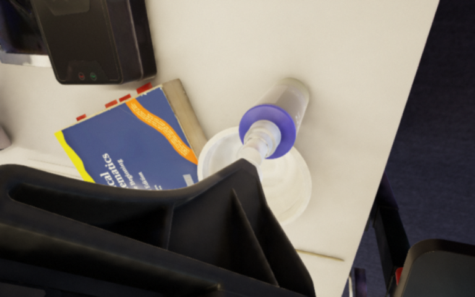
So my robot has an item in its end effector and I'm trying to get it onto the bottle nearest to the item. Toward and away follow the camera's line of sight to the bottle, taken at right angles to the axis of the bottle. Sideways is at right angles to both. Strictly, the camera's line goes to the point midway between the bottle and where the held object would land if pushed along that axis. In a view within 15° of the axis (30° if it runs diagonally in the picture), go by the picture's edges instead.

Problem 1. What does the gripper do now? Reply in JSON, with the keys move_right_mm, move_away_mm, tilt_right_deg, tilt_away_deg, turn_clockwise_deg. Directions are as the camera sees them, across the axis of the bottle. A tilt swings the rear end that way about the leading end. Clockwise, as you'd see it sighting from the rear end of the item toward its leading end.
{"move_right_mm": -2.8, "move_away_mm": 1.9, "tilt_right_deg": -1, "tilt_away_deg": -1, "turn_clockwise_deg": 0}
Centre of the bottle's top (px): (249, 158)
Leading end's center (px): (245, 173)
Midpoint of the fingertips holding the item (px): (231, 172)
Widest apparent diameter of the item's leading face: 35 px
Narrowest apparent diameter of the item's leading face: 29 px
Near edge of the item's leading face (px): (253, 160)
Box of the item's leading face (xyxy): [229, 157, 262, 188]
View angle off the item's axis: 34.4 degrees
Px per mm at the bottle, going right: 1.4
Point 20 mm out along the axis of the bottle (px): (241, 172)
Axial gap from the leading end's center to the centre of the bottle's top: 21.6 mm
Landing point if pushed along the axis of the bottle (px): (254, 158)
